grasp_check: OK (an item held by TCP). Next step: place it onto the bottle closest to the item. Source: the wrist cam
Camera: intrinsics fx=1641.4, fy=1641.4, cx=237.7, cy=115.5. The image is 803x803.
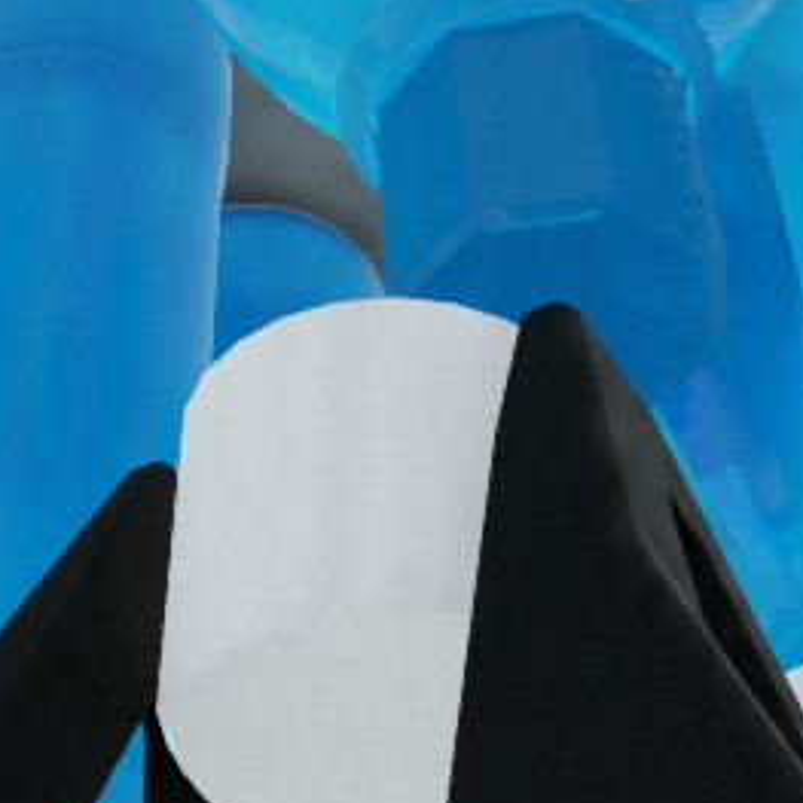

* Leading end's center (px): (389, 447)
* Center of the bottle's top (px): (559, 320)
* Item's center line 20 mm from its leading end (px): (397, 688)
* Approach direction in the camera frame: [0.03, -0.64, 0.77]
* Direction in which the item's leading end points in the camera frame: [0.04, -0.62, 0.79]
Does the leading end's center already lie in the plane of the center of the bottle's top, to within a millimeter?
No
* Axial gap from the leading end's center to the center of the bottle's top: 4.4 mm
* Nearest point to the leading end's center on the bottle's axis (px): (567, 366)
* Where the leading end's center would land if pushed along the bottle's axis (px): (386, 401)
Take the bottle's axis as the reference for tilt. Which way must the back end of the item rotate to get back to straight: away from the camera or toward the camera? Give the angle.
Away from the camera, 2°
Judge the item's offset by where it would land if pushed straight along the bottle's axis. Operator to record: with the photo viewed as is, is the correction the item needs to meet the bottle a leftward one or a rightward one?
Rightward
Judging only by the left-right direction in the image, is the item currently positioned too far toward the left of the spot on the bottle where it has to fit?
Yes
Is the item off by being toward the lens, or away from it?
Away from the lens, 7.3 mm.
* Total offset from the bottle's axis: 15.1 mm
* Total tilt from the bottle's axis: 2 deg
